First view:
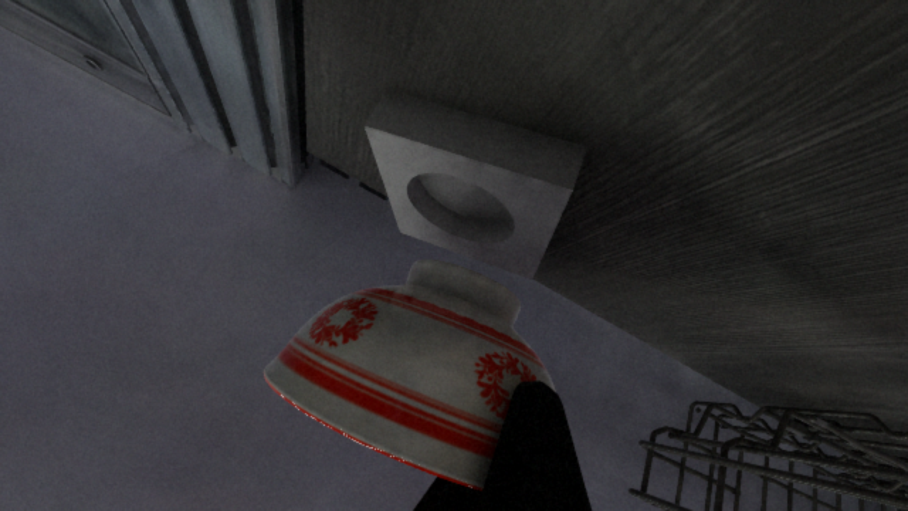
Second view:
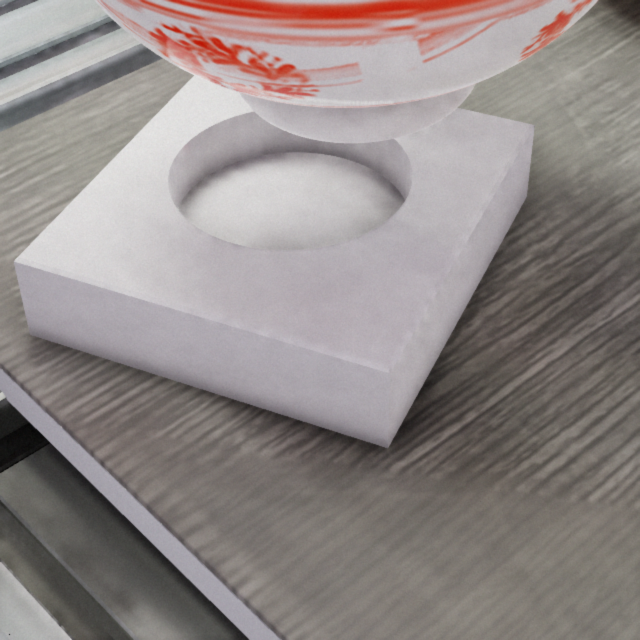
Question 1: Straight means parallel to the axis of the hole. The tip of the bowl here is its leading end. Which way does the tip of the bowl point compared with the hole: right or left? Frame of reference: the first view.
Left

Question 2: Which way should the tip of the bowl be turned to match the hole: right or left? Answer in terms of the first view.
Right

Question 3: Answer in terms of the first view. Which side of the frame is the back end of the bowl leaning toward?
Right

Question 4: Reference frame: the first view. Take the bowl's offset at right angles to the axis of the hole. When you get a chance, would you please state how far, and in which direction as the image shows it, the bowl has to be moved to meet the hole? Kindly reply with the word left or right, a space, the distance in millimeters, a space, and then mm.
left 16 mm

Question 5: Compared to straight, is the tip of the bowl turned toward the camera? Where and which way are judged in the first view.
Yes

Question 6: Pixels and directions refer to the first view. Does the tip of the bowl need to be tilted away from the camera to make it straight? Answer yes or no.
yes
